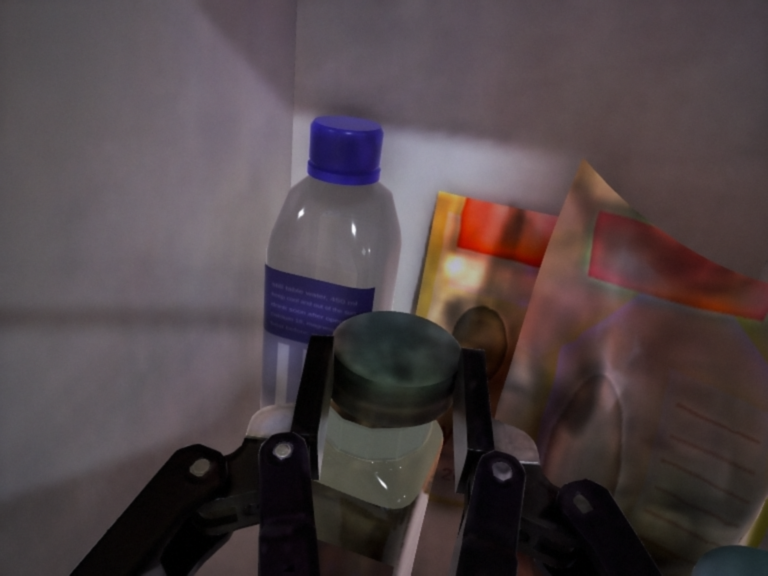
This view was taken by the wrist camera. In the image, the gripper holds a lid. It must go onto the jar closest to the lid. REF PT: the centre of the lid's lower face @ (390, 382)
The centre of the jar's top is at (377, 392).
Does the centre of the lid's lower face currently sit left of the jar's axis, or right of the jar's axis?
right
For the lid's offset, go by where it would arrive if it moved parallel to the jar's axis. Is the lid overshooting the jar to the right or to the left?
right
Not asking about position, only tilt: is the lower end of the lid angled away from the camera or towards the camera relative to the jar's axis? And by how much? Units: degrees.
0 degrees
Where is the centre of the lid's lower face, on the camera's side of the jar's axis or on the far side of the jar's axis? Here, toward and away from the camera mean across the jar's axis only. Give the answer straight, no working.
far side
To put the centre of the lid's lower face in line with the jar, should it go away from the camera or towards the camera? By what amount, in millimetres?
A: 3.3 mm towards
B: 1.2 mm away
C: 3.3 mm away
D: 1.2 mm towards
A
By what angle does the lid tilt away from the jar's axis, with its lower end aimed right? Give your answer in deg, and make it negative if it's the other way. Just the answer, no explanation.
-1
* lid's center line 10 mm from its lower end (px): (394, 358)
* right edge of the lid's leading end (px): (455, 393)
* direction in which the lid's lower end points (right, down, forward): [-0.13, 0.88, 0.45]
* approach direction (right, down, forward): [-0.11, 0.88, 0.46]
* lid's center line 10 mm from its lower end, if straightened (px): (393, 358)
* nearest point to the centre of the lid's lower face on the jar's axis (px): (378, 387)
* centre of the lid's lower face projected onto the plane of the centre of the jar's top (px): (389, 387)
